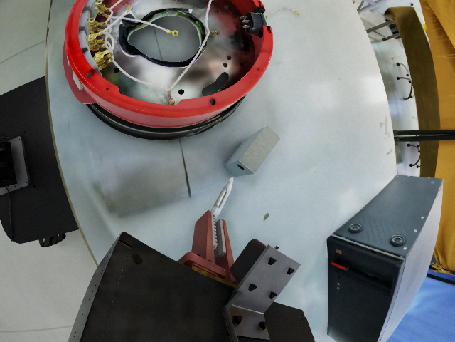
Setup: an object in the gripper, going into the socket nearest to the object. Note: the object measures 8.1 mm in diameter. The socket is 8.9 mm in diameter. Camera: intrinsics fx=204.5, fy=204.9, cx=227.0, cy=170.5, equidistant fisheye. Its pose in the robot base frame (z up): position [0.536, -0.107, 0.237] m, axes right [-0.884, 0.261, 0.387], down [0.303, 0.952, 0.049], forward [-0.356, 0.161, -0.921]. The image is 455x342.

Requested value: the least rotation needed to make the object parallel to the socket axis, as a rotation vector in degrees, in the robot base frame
[-8, 12, -5]

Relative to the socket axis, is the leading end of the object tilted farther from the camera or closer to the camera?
Farther

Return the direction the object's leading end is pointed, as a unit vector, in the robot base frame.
[-0.77, -0.59, -0.25]

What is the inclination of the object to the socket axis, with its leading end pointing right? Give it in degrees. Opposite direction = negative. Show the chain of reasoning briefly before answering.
Leading end at (232, 177)
30 mm back along its center line: (219, 203)
If it were straight, that would be at (214, 201)
The difference has a component of 5.5 px right
At about 1.05 px/mm, that's 5.5 / 1.05 = 5.2 mm
Its rear end leans asin(5.2 / 30) = 10° that way, so its leading end points left
Final answer: -10

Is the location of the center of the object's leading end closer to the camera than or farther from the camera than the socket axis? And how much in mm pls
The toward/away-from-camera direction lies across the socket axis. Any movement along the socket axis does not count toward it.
Can't tell exactly from this view: somewhere between 3.0 mm closer and 13.0 mm farther. A closer look or another angle would help.
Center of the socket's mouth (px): (240, 167)
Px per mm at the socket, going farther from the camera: 0.3
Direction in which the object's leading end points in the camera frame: [0.43, -0.81, 0.41]
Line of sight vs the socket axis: 75°
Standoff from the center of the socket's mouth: 13.2 mm
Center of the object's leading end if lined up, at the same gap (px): (232, 177)
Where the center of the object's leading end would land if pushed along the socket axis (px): (240, 167)
